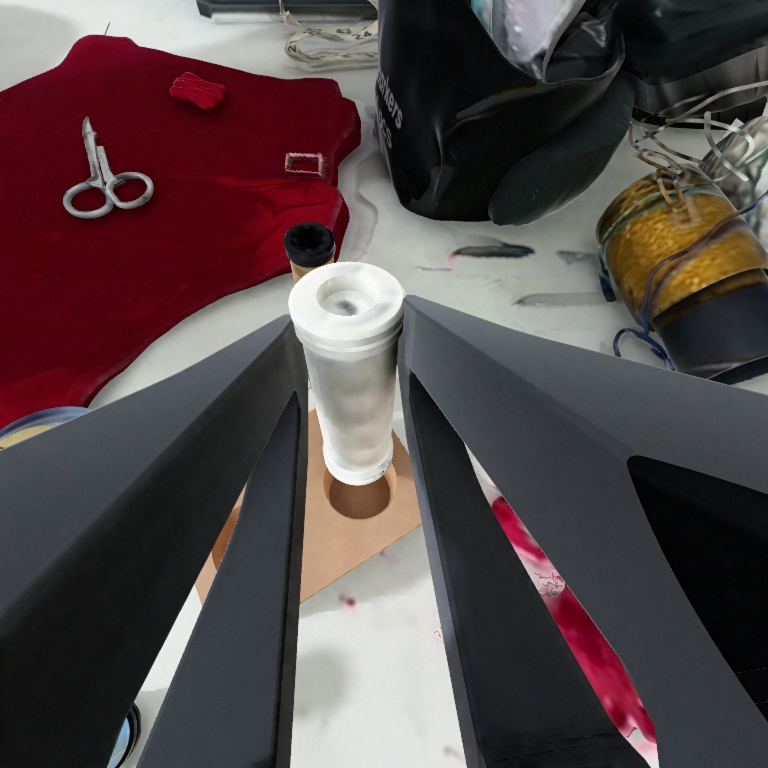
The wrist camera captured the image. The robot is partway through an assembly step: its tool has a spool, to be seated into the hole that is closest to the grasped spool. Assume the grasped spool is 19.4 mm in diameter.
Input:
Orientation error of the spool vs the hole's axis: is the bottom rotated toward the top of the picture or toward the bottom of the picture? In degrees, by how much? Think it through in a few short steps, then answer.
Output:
Bottom at [358, 453]
50 mm back along its center line: [349, 325]
If it were straight, that would be at [359, 375]
The difference has a component of 52.8 px toward the top of the picture
At about 5.04 px/mm, that's 52.8 / 5.04 = 10.5 mm
Its tail end leans asin(10.5 / 50) = 12° that way, so its bottom points toward the bottom of the picture
=> down, 12 degrees
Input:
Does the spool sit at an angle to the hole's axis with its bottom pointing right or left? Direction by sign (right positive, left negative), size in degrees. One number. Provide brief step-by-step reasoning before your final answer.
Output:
Bottom at [358, 453]
50 mm back along its center line: [349, 325]
If it were straight, that would be at [359, 375]
The difference has a component of 12.2 px left
At about 5.86 px/mm, that's 12.2 / 5.86 = 2.1 mm
Its tail end leans asin(2.1 / 50) = 2° that way, so its bottom points right
=> 2
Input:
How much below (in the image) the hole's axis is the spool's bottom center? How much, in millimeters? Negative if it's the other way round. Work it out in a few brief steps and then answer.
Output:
Bottom at [358, 453], hole at [360, 480]
Gap along the axis ≈ 13.0 mm
Pushed straight in, it lands at [358, 464]
Its miss has a component of 16.2 px toward the top of the picture
Scale that way ≈ 3.19 px/mm
Offset = 16.2 / 3.19 = 5.1 mm
=> -5.1
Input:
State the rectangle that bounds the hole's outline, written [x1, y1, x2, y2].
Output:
[323, 445, 396, 519]
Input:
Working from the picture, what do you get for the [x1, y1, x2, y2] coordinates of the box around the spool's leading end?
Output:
[324, 424, 392, 486]
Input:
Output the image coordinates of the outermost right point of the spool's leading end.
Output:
[392, 453]
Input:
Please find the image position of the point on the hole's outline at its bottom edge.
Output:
[359, 519]
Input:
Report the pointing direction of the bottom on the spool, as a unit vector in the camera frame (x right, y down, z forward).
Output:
[-0.02, 0.61, 0.79]
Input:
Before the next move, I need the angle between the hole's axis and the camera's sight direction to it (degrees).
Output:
11 degrees
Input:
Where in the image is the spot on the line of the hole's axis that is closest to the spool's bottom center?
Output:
[360, 471]
